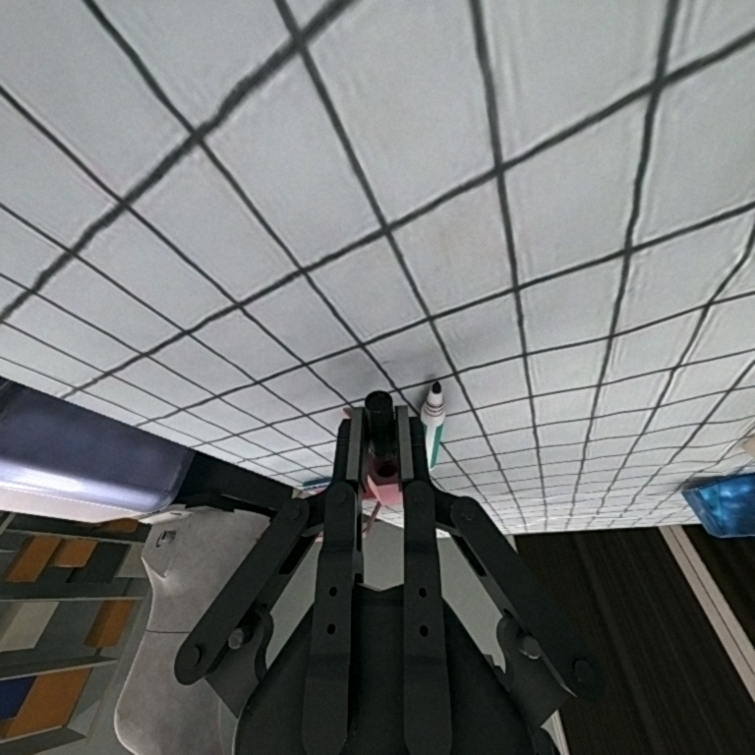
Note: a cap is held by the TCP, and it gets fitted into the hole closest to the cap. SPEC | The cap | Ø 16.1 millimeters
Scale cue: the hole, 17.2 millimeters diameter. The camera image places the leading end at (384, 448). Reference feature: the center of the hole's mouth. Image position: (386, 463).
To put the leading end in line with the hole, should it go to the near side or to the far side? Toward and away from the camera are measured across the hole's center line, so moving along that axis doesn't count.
near side
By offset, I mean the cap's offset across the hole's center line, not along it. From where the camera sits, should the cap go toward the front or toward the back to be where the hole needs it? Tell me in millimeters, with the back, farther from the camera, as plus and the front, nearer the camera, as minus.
-3 mm
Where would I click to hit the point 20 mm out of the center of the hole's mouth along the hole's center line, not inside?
(383, 450)
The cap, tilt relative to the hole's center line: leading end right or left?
left
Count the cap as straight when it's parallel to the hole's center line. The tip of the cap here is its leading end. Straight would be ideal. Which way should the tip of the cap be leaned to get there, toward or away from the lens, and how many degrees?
Away from the lens, 7°
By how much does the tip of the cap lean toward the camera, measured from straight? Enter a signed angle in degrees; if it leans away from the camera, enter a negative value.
7°
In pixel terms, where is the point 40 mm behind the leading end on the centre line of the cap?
(379, 405)
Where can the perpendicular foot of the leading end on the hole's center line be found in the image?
(384, 453)
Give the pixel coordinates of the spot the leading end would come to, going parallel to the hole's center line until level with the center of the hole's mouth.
(386, 459)
